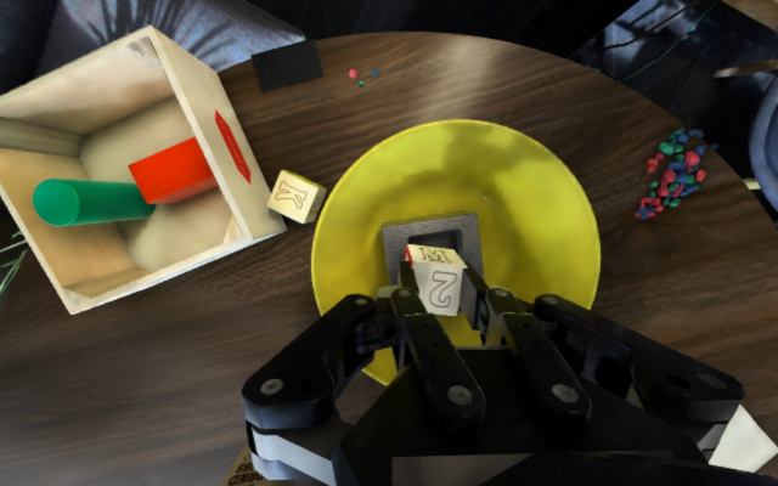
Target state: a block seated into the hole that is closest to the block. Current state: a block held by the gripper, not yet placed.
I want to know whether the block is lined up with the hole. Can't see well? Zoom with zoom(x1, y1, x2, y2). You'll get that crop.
zoom(350, 180, 500, 330)
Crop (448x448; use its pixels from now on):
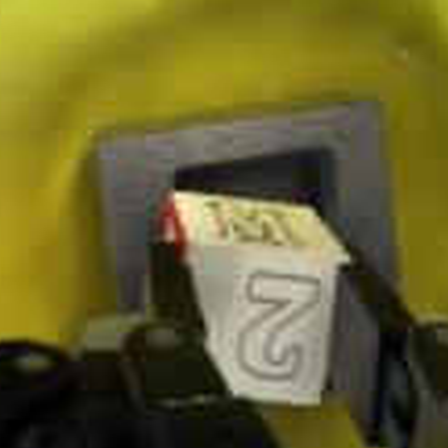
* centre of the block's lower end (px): (229, 263)
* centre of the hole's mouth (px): (261, 232)
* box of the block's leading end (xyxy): [146, 189, 315, 333]
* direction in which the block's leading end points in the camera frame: [-0.04, -0.28, 0.96]
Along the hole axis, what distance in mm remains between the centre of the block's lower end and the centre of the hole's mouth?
Hard to tell from nearly end-on: about 6 to 28 mm. A side view would settle it.
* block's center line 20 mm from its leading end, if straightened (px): (242, 287)
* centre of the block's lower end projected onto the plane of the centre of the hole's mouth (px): (221, 248)
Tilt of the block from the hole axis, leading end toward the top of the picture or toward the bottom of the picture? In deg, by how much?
8° up
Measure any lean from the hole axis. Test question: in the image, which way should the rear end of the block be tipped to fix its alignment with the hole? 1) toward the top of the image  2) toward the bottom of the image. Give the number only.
1
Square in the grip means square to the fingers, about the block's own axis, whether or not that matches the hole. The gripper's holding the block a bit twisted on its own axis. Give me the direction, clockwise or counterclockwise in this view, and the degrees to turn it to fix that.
Counterclockwise, 7°
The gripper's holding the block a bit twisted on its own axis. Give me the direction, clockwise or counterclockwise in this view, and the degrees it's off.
Clockwise, 7°
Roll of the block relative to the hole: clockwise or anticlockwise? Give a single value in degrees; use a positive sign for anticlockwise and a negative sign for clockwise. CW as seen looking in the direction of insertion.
-16
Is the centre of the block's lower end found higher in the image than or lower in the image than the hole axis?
lower
